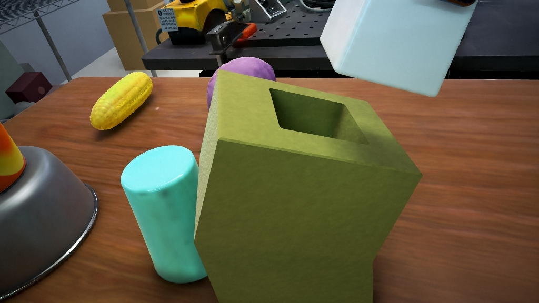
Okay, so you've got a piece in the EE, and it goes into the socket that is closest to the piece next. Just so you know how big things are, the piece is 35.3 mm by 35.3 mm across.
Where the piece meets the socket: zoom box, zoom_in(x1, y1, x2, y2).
zoom_in(170, 0, 450, 280)
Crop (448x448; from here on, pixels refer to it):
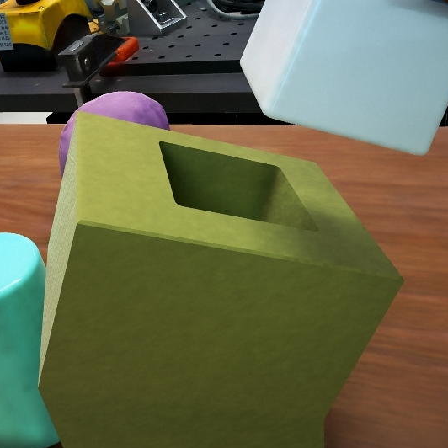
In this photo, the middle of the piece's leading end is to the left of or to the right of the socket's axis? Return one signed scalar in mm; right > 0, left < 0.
13.0
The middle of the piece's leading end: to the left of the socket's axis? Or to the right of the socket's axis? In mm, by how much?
right, 13.0 mm
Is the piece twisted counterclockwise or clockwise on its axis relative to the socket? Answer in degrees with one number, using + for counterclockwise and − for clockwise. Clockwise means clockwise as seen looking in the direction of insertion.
-5
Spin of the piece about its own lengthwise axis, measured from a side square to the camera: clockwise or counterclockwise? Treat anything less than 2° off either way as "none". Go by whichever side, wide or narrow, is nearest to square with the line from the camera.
counterclockwise
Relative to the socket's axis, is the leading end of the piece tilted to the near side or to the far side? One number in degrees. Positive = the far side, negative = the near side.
1
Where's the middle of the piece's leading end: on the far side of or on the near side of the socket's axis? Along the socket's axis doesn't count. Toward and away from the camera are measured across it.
near side
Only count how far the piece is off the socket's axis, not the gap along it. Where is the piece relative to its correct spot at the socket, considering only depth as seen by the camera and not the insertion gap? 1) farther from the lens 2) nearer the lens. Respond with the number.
2
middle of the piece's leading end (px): [323, 107]
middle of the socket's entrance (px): [233, 183]
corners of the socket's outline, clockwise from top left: [158, 140], [279, 166], [321, 232], [175, 205]
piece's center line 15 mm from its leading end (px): [352, 40]
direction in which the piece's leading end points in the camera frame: [-0.26, 0.82, 0.51]
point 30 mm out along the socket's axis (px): [276, 69]
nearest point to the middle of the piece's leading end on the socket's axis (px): [271, 81]
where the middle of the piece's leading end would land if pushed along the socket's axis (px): [279, 212]
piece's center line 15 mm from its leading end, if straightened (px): [352, 40]
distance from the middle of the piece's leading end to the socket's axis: 14.9 mm
